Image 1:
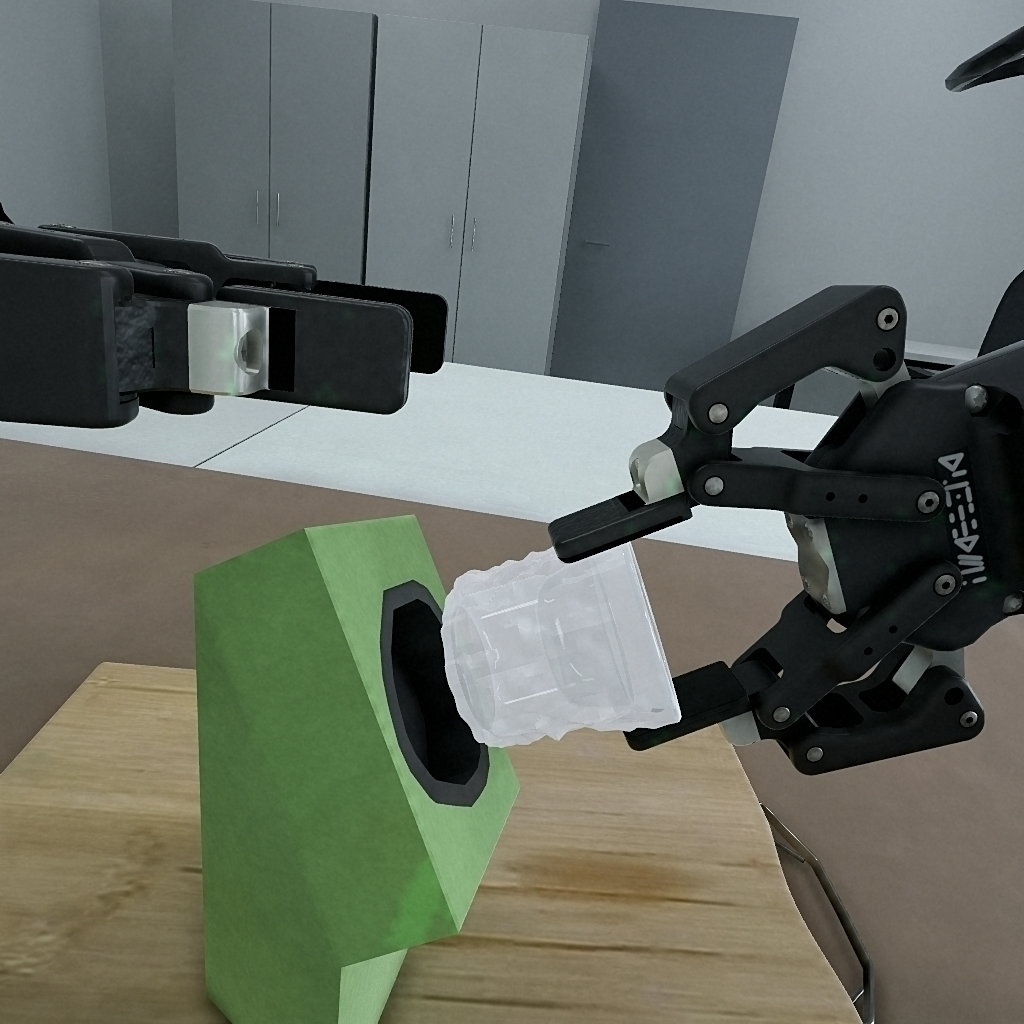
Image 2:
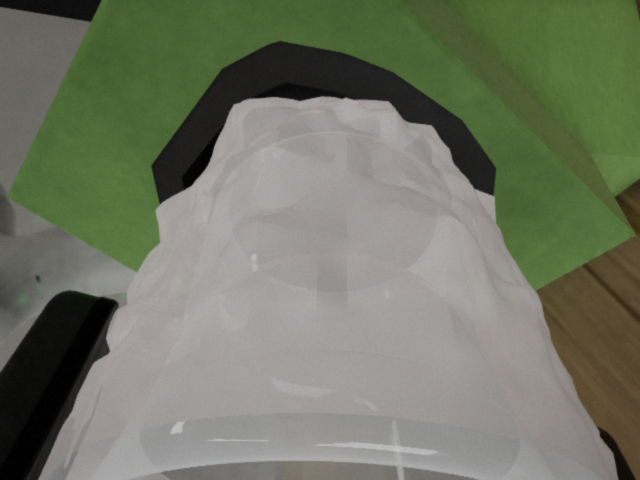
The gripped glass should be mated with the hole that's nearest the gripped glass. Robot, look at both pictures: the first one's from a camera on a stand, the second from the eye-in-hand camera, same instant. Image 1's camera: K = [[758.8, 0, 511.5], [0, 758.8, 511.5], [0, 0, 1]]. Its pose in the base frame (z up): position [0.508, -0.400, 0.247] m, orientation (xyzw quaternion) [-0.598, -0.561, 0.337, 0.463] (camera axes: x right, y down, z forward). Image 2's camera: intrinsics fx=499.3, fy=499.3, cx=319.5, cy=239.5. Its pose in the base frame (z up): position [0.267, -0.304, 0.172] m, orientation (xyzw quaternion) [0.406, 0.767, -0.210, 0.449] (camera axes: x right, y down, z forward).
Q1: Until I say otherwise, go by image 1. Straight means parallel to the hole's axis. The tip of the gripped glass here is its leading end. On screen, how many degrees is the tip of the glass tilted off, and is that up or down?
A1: 5°, up
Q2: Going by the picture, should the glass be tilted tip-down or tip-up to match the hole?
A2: tip-down
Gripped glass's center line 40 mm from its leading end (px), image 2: [307, 427]
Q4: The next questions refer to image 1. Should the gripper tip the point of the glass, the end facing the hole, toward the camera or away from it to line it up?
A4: Away from it
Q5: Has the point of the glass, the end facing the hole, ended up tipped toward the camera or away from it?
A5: Toward the camera
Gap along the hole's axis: 9.6 mm
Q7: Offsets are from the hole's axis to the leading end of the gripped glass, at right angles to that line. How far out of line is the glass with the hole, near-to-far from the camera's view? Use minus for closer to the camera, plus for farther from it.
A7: +7.8 mm
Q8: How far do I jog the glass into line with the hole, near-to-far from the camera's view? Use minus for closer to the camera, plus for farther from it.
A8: -7.8 mm
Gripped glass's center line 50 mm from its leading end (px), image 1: [630, 618]
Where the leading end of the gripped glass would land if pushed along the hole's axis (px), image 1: [440, 673]
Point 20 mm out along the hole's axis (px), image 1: [499, 668]
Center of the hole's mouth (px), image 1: [436, 690]
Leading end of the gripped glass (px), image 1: [468, 662]
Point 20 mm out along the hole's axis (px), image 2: [296, 294]
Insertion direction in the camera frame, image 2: [0.11, -0.65, 0.75]
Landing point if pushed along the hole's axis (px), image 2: [324, 193]
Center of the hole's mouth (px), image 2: [310, 225]
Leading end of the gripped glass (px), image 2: [318, 222]
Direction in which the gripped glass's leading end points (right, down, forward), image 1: [-0.95, 0.29, 0.16]
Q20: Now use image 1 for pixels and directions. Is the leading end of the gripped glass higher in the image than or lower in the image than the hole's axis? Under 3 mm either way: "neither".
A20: Higher
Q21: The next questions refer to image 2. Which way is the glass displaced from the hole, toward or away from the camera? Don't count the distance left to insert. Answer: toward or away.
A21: toward
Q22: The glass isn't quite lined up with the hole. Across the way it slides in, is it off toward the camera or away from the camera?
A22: toward
